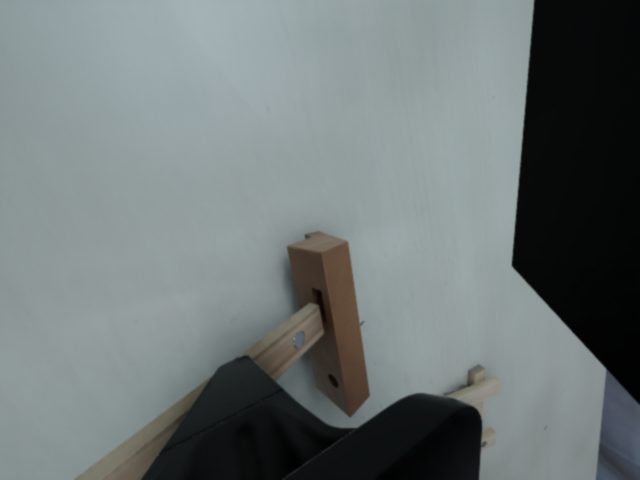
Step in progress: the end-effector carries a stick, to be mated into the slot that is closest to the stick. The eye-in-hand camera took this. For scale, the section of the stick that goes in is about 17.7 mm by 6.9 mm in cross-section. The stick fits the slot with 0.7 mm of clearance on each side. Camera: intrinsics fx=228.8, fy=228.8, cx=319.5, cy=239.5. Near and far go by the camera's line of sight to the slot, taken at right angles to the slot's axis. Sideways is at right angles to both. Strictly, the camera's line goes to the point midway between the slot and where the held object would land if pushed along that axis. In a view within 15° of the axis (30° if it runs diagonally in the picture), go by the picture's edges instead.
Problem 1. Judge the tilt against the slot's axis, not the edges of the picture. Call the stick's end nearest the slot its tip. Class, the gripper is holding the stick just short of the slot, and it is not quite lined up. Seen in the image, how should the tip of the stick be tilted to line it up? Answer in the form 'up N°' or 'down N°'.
down 6.1°
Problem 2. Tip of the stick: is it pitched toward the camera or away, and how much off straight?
Away, 9.1°
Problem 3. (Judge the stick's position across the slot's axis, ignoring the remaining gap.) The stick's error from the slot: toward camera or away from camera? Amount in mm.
Away from camera, 6.2 mm.
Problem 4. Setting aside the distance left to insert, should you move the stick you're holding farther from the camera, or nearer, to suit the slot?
Nearer
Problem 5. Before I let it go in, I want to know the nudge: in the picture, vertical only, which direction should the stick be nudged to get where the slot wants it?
Up
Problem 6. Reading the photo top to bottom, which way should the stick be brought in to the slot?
Toward the top
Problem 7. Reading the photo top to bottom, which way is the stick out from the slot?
Toward the bottom
